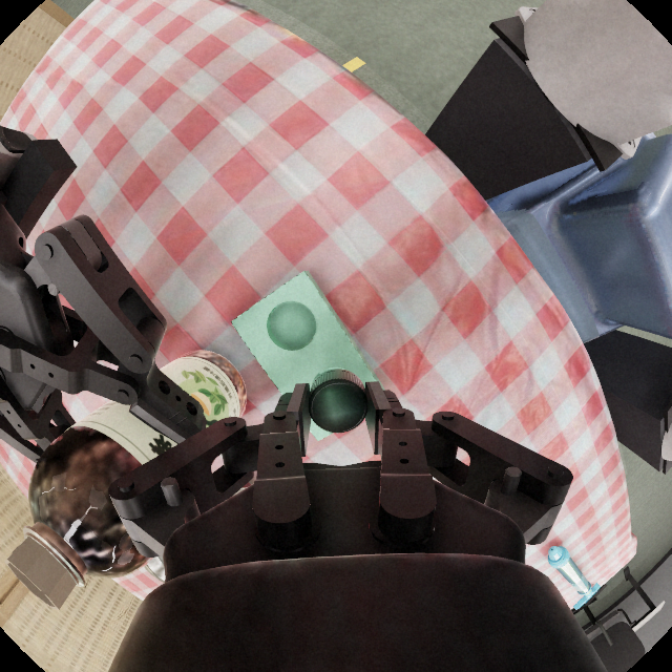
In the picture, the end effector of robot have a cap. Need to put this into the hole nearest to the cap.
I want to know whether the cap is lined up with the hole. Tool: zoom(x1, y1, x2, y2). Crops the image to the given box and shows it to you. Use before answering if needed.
zoom(300, 310, 450, 460)
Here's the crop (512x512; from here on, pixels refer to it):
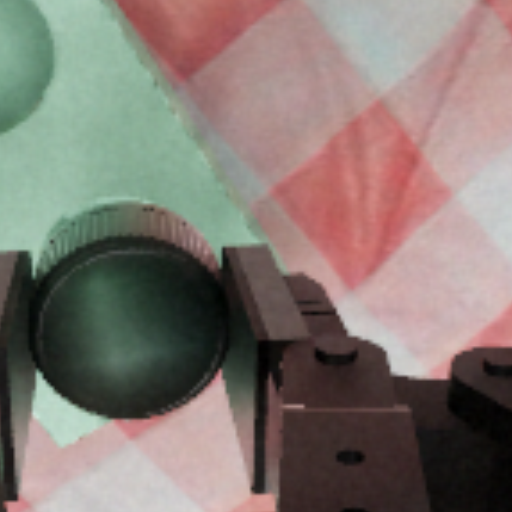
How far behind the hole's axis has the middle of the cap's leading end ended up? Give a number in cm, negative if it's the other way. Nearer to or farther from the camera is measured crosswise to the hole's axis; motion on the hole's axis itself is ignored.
-0.94
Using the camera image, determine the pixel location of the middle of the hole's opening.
[118, 273]
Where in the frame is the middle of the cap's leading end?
[127, 290]
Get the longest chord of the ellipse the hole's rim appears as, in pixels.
163 px
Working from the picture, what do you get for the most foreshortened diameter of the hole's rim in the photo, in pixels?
149 px
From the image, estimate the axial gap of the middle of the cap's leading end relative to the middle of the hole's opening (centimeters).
2.98 cm
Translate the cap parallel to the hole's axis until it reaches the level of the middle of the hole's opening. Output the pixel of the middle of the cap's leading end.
[126, 226]
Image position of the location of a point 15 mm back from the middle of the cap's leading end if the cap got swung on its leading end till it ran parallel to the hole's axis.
[128, 331]
